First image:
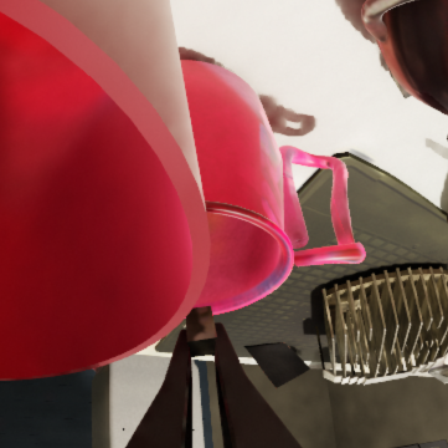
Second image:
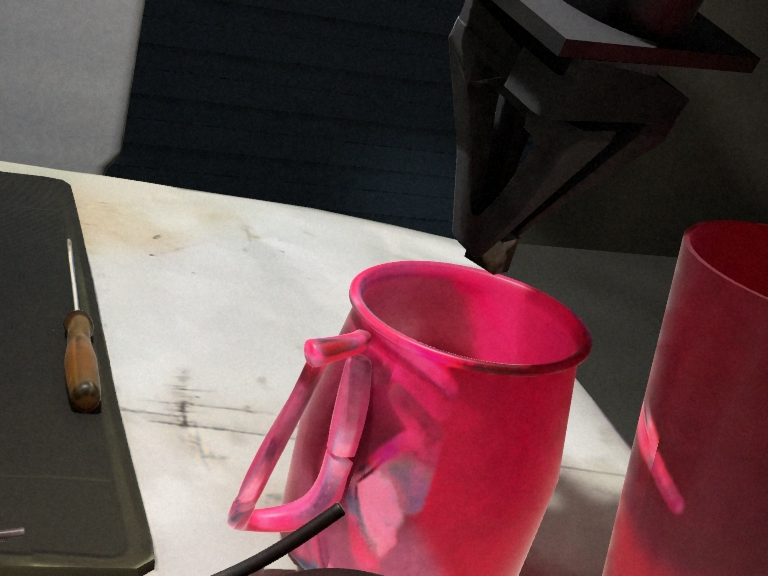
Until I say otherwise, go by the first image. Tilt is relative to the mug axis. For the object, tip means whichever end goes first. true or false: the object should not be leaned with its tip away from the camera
true

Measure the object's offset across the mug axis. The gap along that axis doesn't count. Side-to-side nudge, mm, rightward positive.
-5 mm

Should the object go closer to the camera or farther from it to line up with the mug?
Farther
